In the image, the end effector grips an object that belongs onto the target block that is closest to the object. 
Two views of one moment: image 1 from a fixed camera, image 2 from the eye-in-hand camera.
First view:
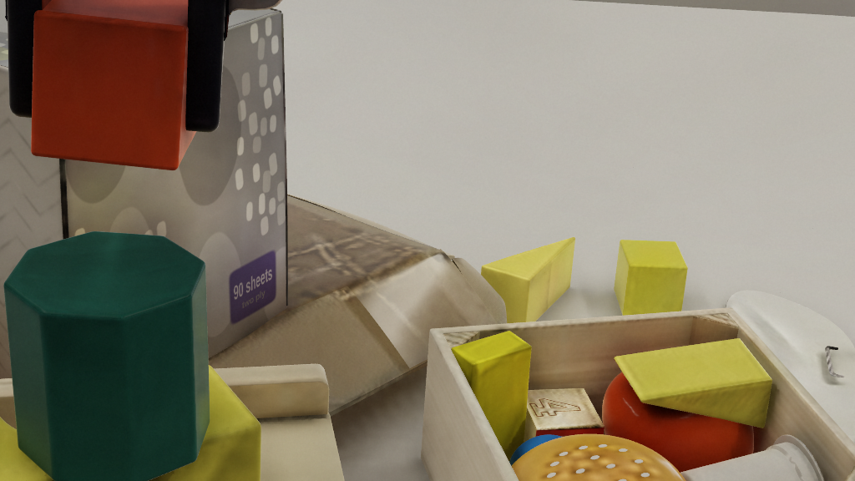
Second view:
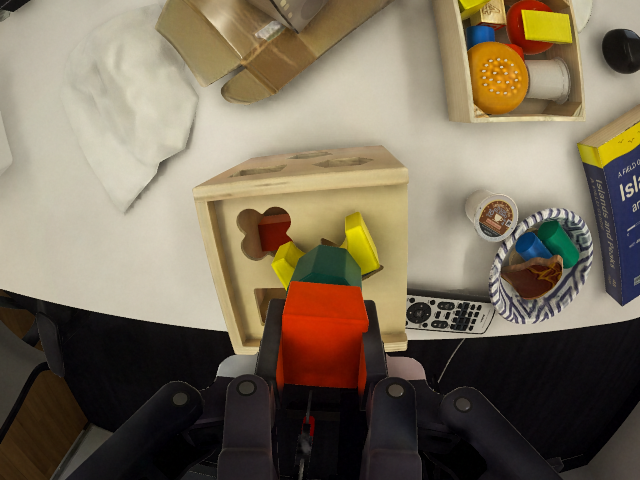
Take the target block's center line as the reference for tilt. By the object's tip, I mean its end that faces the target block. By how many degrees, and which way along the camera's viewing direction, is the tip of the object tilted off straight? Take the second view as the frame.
6° away from the camera
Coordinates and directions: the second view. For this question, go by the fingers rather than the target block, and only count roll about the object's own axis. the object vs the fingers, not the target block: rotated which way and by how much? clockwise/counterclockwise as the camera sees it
clockwise, 4°
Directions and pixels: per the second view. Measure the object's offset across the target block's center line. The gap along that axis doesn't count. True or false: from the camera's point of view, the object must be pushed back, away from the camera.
True
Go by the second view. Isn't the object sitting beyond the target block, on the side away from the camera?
No
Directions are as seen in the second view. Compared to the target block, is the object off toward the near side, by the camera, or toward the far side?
Toward the near side, 12 mm.
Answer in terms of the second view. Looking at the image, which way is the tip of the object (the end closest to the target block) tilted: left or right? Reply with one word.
left
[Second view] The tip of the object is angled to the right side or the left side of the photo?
It is angled to the left side.
